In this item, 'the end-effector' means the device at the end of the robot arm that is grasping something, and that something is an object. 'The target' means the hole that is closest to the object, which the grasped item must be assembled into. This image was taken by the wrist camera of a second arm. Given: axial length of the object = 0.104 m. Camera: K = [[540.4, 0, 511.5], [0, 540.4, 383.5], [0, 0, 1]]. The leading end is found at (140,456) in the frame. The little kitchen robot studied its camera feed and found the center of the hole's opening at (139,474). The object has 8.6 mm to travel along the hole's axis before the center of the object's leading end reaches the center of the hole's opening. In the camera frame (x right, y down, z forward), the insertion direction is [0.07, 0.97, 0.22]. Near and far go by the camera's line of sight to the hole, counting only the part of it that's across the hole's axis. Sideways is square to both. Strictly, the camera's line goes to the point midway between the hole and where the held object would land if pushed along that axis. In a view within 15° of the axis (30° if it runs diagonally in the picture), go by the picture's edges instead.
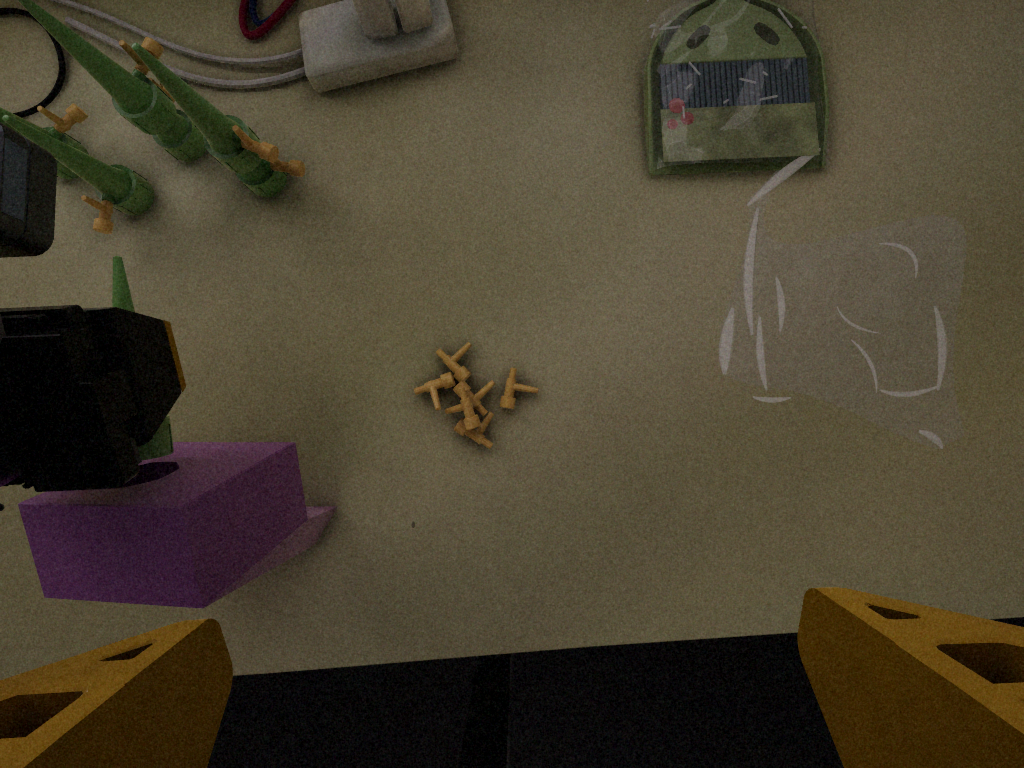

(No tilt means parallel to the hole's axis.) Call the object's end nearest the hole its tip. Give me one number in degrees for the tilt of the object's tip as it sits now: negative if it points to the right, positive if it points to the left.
+5°
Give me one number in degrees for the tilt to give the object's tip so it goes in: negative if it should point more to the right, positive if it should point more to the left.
-5°
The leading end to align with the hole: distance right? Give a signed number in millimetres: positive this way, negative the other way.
-1.9
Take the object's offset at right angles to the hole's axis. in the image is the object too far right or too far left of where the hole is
too far right
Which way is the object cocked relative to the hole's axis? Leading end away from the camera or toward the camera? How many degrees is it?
toward, 6°
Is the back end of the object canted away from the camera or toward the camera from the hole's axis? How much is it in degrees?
away, 6°
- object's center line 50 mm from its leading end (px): (129,361)
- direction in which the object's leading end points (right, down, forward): [0.06, 1.00, 0.07]
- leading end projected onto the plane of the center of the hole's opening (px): (144,472)
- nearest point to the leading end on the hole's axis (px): (136,458)
